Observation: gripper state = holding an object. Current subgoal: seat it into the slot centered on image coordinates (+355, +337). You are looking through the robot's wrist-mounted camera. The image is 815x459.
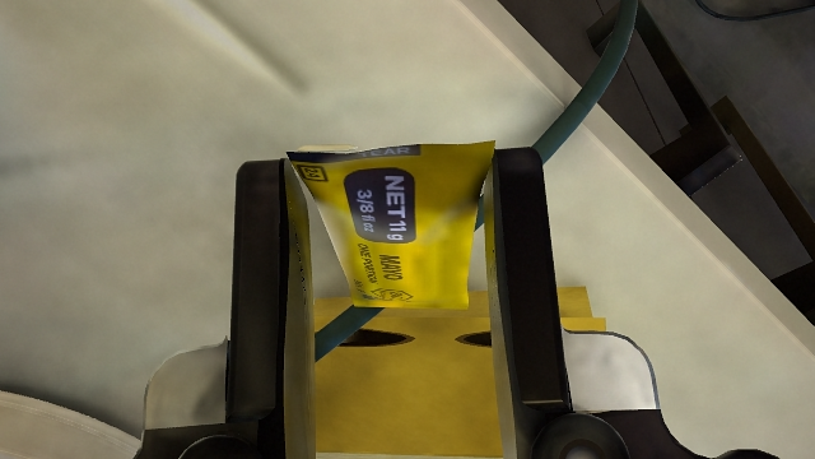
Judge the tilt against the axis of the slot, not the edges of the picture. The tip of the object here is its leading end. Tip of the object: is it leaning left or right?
Left.
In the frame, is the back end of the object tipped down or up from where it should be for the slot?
down
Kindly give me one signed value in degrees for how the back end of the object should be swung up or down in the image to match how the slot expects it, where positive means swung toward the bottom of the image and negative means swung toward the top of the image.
-3.8°
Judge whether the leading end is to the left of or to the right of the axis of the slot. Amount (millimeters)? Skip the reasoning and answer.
20.6 mm right
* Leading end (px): (410, 307)
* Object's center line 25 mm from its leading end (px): (407, 282)
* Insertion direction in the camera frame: [0.14, 0.38, 0.91]
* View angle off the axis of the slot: 18.9°
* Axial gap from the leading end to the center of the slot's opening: 29.5 mm
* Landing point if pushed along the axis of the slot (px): (424, 336)
